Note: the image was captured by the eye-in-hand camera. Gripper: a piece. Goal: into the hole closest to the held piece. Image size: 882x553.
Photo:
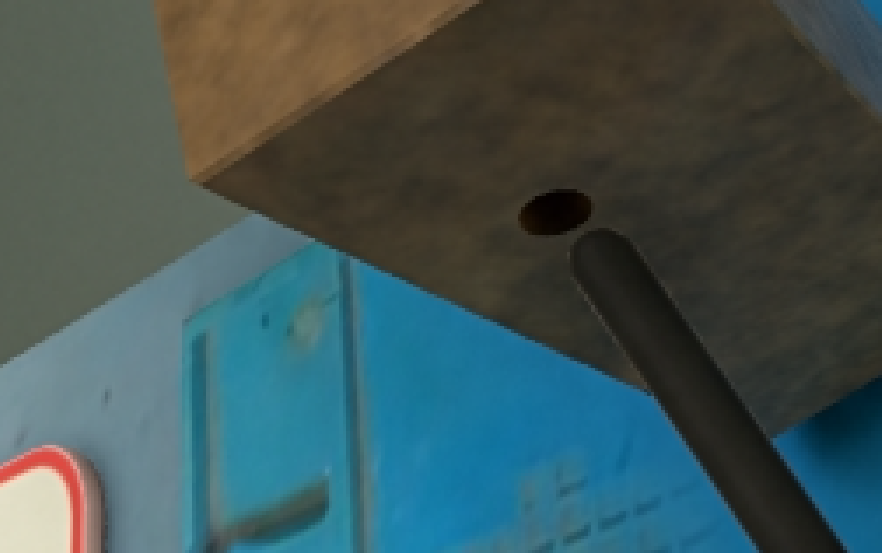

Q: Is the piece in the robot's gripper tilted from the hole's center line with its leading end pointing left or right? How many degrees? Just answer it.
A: Left, 14°
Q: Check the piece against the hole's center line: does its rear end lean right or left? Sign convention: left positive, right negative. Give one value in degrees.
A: -14
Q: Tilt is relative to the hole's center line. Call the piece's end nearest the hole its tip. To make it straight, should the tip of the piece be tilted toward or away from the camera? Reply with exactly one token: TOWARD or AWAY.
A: AWAY
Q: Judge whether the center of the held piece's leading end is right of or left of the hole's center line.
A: Right
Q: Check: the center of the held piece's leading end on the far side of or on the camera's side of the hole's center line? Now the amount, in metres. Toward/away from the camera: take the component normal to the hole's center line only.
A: Camera's side, 0.0072 m
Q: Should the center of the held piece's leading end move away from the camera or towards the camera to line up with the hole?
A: Away
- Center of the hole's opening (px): [556, 213]
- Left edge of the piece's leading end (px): [561, 249]
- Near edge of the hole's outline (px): [548, 191]
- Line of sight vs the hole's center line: 54°
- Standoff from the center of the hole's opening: 0.0087 m
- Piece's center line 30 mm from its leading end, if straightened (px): [683, 514]
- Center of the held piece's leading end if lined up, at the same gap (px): [579, 282]
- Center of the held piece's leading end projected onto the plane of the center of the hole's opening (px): [562, 163]
